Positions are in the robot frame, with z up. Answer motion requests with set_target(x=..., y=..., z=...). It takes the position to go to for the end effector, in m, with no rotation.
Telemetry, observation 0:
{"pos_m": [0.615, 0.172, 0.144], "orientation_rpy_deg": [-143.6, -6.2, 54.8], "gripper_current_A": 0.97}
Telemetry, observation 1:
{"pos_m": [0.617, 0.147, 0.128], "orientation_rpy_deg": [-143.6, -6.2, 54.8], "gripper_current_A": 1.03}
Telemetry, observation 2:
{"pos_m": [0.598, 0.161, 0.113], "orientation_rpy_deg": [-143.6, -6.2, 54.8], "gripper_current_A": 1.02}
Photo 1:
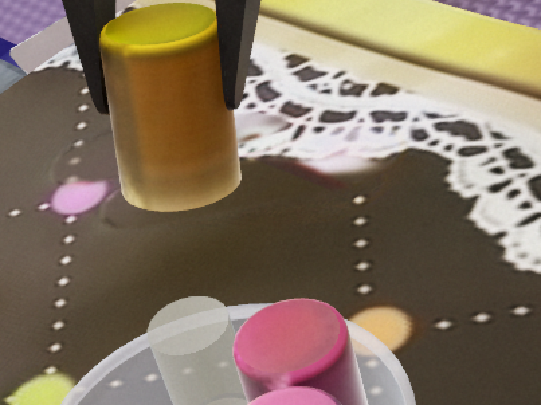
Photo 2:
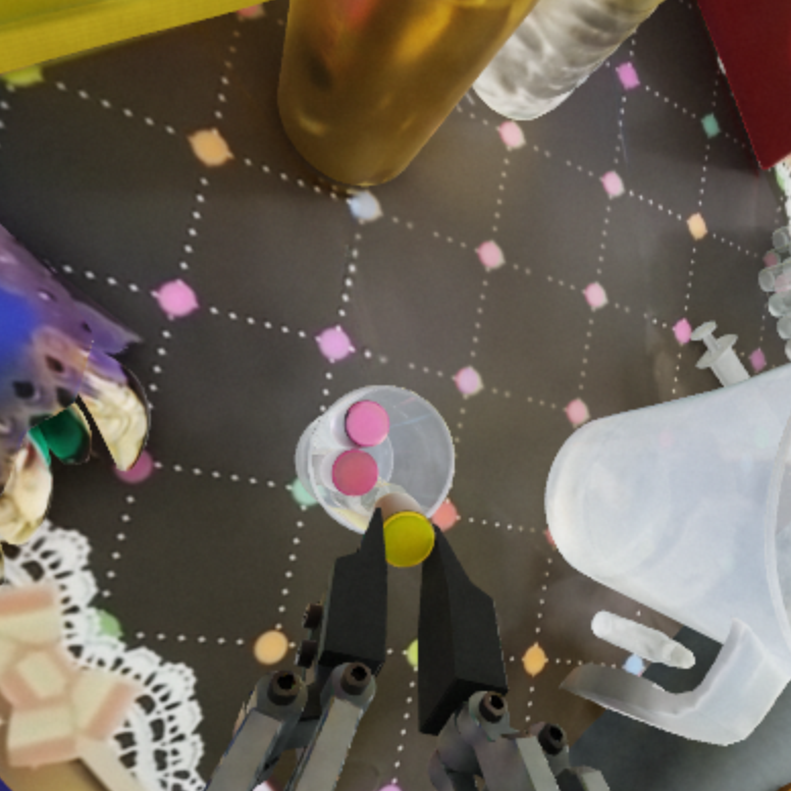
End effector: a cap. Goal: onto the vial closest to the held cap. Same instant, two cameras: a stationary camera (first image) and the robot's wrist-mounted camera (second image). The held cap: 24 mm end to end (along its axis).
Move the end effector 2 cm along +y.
set_target(x=0.598, y=0.181, z=0.113)

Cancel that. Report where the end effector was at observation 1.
[0.617, 0.147, 0.128]
